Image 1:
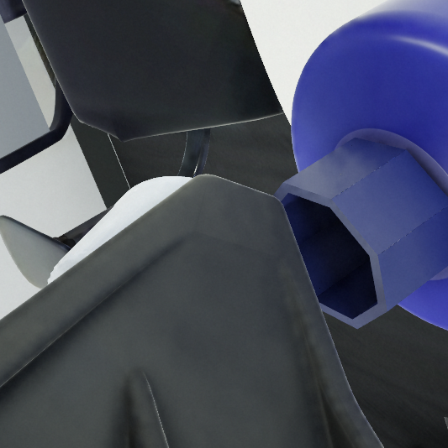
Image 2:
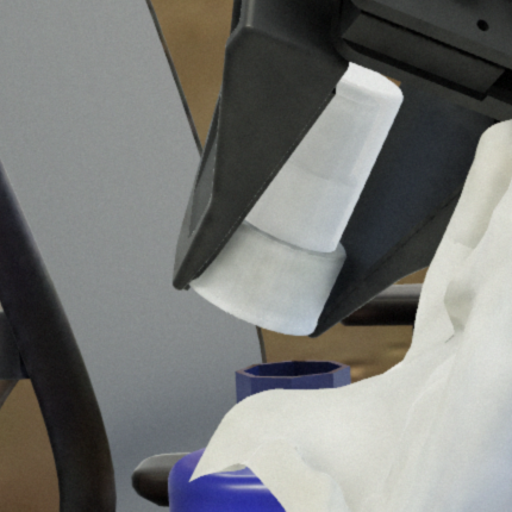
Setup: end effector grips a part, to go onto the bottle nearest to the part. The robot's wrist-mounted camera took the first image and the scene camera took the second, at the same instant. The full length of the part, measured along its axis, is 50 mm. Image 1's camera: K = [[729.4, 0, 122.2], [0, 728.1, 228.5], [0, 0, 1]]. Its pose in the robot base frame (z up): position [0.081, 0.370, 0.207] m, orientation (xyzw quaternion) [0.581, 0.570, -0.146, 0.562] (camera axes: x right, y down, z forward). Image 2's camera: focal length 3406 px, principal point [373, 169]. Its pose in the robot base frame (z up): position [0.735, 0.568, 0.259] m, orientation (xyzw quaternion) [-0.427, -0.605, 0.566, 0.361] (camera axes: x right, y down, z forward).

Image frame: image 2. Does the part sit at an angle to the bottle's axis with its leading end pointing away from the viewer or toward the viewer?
away
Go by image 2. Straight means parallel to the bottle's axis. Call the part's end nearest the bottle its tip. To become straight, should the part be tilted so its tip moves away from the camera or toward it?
It should be tilted so its tip moves toward the camera.
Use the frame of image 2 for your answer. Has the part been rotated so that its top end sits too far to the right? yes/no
yes
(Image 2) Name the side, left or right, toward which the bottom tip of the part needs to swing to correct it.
right
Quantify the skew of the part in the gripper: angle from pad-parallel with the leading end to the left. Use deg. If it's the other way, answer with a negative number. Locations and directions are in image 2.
-1
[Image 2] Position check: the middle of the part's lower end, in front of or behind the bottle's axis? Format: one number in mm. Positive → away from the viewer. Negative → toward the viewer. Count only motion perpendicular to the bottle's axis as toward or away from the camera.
6
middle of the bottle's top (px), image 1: [320, 256]
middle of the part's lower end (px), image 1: [197, 266]
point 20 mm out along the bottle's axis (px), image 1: [202, 338]
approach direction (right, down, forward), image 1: [0.81, -0.49, 0.32]
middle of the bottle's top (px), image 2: [292, 368]
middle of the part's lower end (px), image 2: [249, 301]
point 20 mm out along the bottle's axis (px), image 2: [287, 266]
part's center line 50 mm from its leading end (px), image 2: [353, 73]
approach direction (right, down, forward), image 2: [0.05, 0.99, 0.10]
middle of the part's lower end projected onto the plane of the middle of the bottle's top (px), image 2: [252, 365]
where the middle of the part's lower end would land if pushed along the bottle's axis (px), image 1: [267, 220]
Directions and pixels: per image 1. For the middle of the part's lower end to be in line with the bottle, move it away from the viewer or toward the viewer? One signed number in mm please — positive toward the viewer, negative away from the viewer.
6
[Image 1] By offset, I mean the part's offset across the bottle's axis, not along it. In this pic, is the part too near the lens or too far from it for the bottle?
Too far
